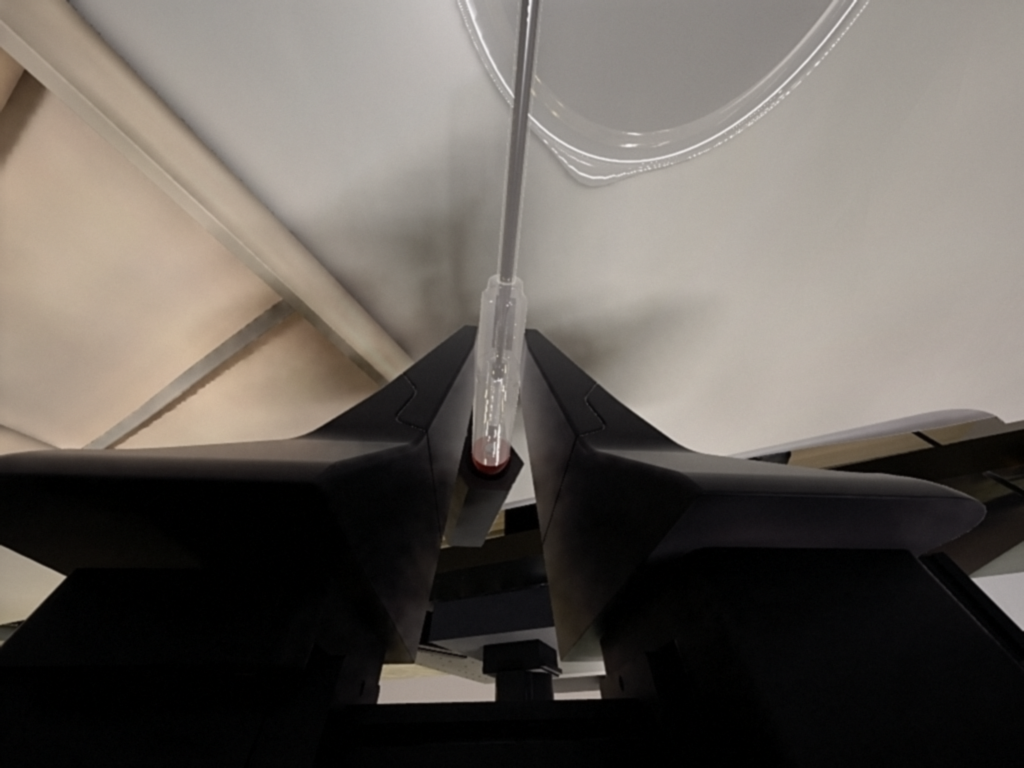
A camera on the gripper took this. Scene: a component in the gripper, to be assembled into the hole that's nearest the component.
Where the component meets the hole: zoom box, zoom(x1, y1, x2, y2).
zoom(430, 390, 590, 550)
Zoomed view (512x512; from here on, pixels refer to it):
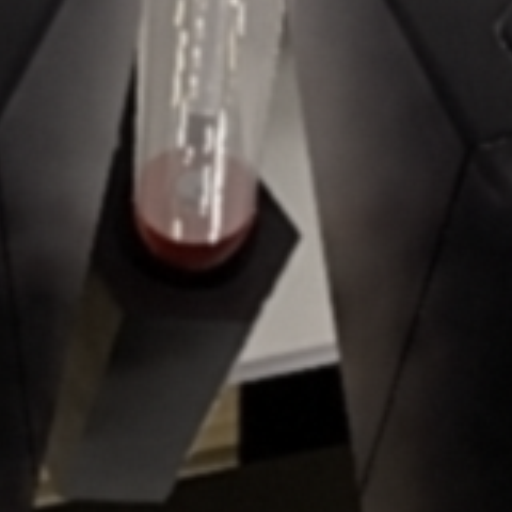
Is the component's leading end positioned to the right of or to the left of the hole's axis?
right
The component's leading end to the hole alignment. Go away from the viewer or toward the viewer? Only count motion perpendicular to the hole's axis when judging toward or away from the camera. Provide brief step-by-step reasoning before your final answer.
Leading end at (191, 233), hole at (186, 223)
Gap along the axis ≈ 2.7 mm
Pushed straight in, it lands at (187, 245)
Its miss has a component of 20.2 px toward the viewer
Scale that way ≈ 6.27 px/mm
Offset = 20.2 / 6.27 = 3.2 mm
So: away
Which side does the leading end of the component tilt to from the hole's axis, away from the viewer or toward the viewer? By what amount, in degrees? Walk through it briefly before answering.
If it were straight, the component would be seen about 37° from end-on
It's seen about 35° from end-on
Its back end leans 37 - 35 = 2° toward the viewer, so its leading end points away from the viewer
So: away, 2 degrees
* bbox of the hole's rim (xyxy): [111, 162, 258, 289]
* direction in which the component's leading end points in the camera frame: [-0.10, 0.76, 0.65]
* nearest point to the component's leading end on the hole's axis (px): (190, 211)
